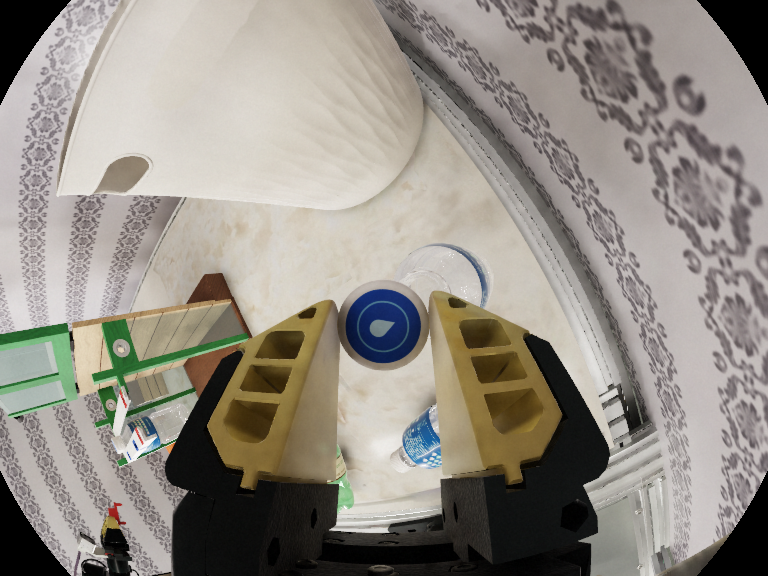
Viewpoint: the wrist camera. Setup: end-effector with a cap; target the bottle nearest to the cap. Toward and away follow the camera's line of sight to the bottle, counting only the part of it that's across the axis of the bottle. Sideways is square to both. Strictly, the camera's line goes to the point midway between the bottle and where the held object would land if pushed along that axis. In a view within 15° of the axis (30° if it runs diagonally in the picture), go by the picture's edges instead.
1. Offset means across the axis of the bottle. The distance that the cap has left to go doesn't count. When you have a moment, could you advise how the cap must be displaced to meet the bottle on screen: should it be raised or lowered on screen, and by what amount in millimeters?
Raised, 1.7 mm
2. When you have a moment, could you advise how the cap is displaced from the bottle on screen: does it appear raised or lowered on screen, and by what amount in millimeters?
Lowered, 1.7 mm
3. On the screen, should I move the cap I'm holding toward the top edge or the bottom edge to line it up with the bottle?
top
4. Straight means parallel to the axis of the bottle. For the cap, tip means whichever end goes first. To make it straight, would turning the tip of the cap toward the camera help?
Yes
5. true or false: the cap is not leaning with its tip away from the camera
false
